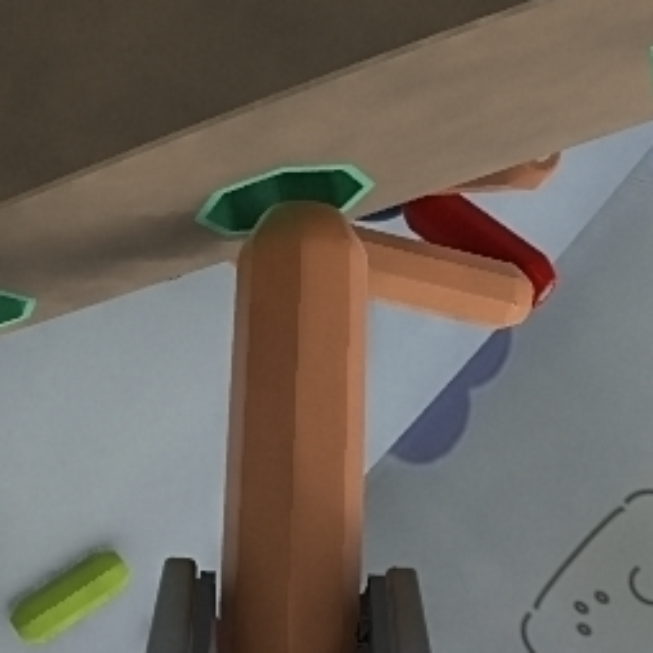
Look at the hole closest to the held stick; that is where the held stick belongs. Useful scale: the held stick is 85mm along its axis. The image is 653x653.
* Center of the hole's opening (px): (284, 202)
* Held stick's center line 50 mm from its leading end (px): (291, 569)
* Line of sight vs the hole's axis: 70°
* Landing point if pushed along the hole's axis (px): (302, 203)
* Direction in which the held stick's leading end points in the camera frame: [0.03, -0.94, 0.35]
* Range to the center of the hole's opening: 14.0 cm
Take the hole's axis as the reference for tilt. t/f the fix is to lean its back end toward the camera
false
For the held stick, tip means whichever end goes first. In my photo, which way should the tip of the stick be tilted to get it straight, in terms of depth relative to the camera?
Toward the camera
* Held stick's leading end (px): (304, 213)
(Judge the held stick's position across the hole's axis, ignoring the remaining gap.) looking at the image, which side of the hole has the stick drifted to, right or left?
right
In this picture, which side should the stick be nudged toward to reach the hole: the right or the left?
It should be nudged toward the left.
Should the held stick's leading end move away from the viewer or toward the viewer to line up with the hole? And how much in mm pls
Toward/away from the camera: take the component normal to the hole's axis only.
Toward, 2.1 mm
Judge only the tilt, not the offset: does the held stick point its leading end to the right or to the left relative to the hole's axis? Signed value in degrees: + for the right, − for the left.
14
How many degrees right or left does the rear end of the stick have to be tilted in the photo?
14° right.
